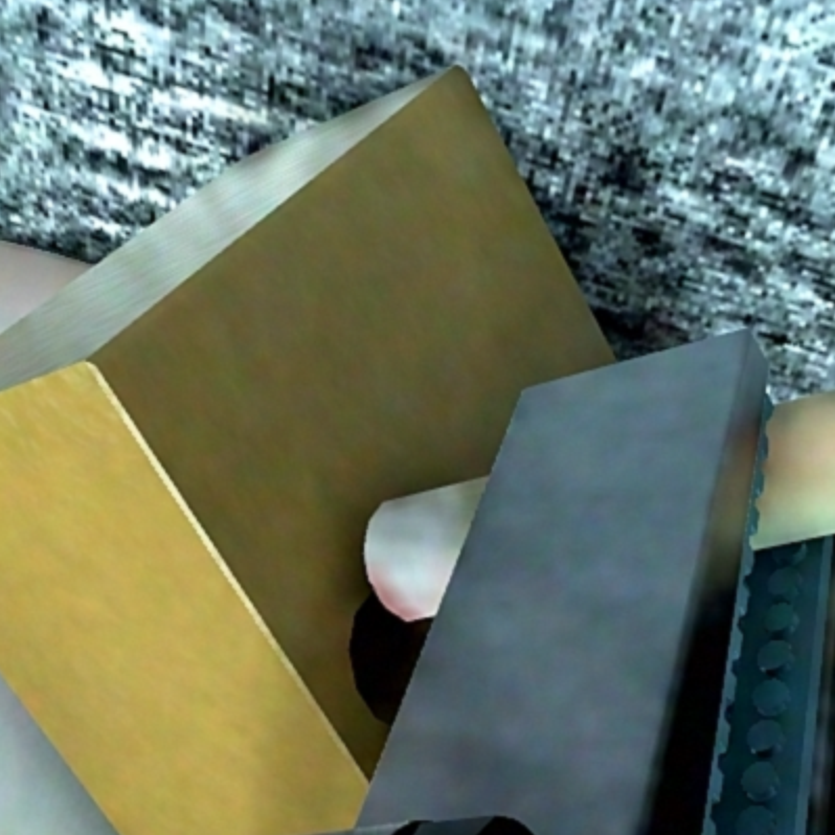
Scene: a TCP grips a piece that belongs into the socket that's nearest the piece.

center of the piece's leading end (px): (394, 562)
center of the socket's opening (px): (398, 657)
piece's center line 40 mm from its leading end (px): (747, 481)
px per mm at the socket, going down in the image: 9.8
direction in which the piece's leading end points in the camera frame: [-0.87, 0.22, 0.45]
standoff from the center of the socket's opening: 2.0 mm
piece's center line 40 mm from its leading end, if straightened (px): (732, 483)
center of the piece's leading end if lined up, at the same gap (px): (413, 654)
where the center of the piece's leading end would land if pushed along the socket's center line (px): (379, 565)

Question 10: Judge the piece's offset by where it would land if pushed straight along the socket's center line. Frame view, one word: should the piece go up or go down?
down

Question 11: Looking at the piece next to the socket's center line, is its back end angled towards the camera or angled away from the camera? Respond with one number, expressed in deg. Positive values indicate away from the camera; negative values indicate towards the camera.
5

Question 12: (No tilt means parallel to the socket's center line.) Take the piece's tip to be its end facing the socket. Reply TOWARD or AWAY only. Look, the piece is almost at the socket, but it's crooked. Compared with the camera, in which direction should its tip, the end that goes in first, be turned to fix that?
AWAY
